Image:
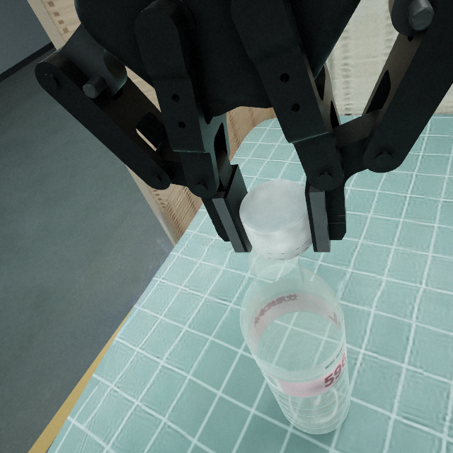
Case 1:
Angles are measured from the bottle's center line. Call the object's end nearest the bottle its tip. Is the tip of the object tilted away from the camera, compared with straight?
Yes
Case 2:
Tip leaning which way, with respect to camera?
Away from the camera.
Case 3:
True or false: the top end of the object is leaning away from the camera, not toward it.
False
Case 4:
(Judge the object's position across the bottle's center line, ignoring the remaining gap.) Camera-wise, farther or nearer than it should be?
Nearer
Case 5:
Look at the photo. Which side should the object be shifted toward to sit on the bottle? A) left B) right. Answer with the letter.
A
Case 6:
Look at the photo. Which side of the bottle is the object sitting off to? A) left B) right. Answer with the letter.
B
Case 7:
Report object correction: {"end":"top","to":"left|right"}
{"end":"top","to":"right"}
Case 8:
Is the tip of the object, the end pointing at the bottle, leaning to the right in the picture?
Yes
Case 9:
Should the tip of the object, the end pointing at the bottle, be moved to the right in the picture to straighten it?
No
